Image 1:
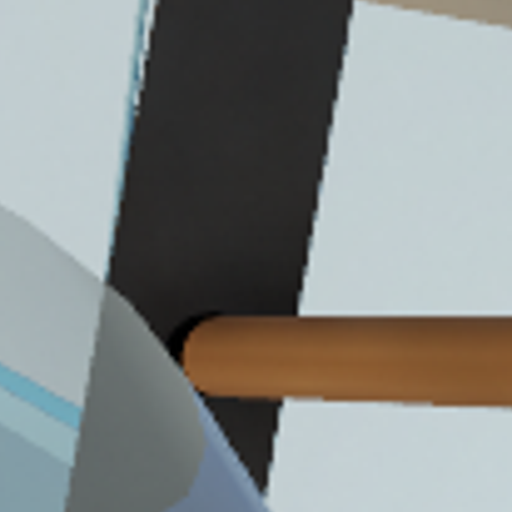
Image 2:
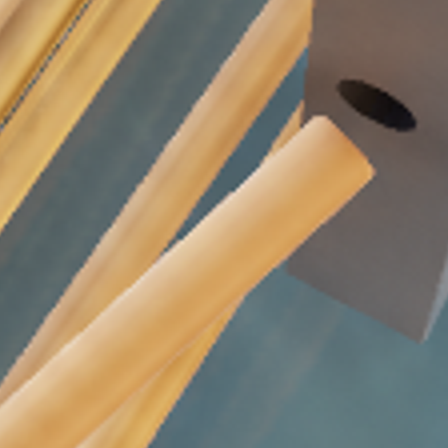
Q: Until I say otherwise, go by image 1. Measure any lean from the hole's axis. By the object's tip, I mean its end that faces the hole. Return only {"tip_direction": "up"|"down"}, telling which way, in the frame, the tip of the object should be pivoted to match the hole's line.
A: {"tip_direction": "up"}
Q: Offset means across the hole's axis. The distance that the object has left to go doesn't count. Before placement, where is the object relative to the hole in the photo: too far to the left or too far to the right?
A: It's too far to the right.
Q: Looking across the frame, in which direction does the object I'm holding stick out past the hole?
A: To the right.
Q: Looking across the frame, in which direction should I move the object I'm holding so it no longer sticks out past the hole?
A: To the left.
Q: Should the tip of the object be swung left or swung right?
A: It should be swung right.
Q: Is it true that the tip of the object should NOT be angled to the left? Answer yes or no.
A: yes
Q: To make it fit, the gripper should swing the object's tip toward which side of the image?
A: Right
